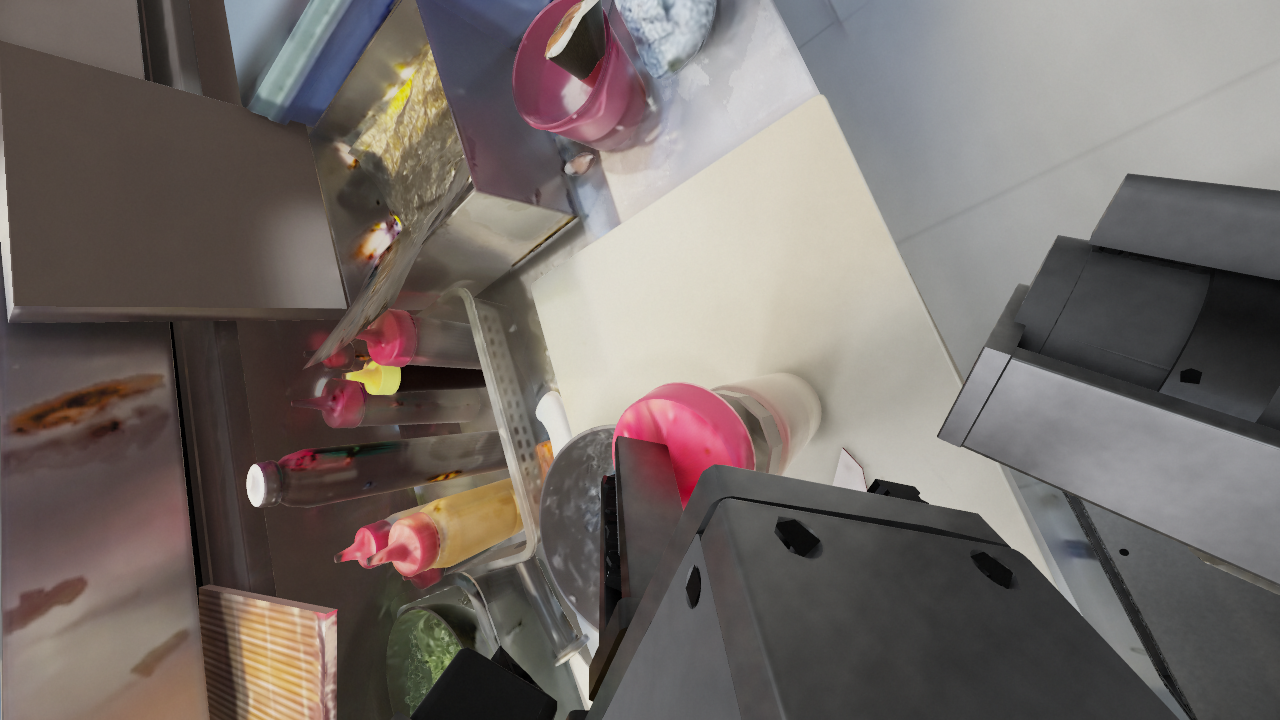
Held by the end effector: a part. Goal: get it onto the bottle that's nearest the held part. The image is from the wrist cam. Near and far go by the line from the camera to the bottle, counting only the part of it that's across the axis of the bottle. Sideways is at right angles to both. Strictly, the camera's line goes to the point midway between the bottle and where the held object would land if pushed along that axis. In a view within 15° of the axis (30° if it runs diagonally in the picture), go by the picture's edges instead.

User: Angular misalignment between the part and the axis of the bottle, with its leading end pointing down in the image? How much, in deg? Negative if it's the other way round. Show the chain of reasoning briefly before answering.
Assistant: Leading end at (688, 450)
50 mm back along its center line: (617, 500)
If it were straight, that would be at (624, 472)
The difference has a component of 24.8 px down in the image
At about 2.98 px/mm, that's 24.8 / 2.98 = 8.3 mm
Its back end leans asin(8.3 / 50) = 10° that way, so its leading end points up in the image
=> -10

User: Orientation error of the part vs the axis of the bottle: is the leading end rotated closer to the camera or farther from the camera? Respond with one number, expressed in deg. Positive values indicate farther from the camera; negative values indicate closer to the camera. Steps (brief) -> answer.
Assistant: If it were straight, the part would be seen about 28° from end-on
It's seen about 38° from end-on
Its back end leans 38 - 28 = 10° farther from the camera, so its leading end points closer to the camera
=> -10

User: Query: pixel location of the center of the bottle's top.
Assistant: (715, 448)

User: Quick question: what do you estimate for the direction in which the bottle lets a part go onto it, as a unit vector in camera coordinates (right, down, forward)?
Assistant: [0.53, 0.01, 0.85]

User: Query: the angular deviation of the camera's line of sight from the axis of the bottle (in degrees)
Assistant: 25

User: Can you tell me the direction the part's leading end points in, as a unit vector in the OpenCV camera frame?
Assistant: [0.58, -0.20, 0.79]

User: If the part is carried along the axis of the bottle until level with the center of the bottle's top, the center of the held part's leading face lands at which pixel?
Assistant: (713, 441)

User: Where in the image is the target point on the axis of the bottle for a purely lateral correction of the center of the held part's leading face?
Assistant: (691, 457)
